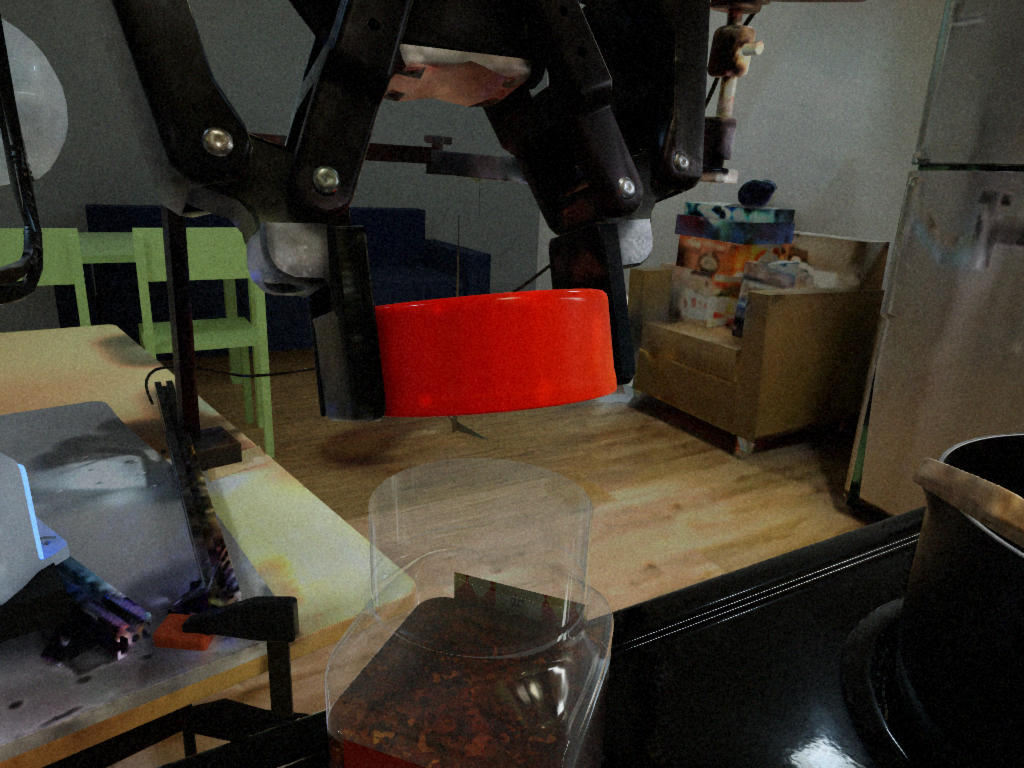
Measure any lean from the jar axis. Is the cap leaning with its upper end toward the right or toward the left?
Its upper end is leaning toward the left.
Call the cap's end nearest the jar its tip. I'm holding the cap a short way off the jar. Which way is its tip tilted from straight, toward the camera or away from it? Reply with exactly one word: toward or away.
toward
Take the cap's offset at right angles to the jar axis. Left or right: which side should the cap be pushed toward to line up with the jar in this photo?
left
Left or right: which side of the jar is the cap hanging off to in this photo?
right
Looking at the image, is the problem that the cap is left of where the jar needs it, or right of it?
It's right of it.
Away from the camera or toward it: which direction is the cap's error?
Away from the camera.
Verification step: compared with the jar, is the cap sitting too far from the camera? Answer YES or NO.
YES
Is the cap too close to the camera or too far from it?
Too far
